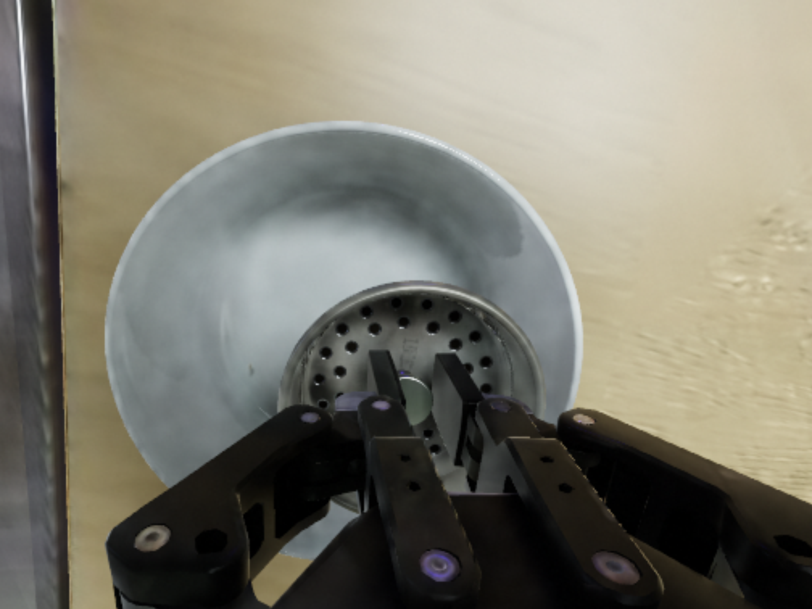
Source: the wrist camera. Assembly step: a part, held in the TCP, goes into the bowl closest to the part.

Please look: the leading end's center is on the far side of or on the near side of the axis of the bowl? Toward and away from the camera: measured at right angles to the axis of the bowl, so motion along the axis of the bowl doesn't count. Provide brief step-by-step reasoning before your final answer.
Leading end at [402, 382], bowl at [336, 378]
Gap along the axis ≈ 13.3 mm
Pushed straight in, it lands at [400, 368]
Its miss has a component of 11.0 px to the near side
Scale that way ≈ 2.46 px/mm
Offset = 11.0 / 2.46 = 4.5 mm
Answer: Near side
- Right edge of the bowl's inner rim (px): [574, 379]
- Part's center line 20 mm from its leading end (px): [408, 409]
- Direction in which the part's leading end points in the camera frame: [0.04, -0.37, 0.93]
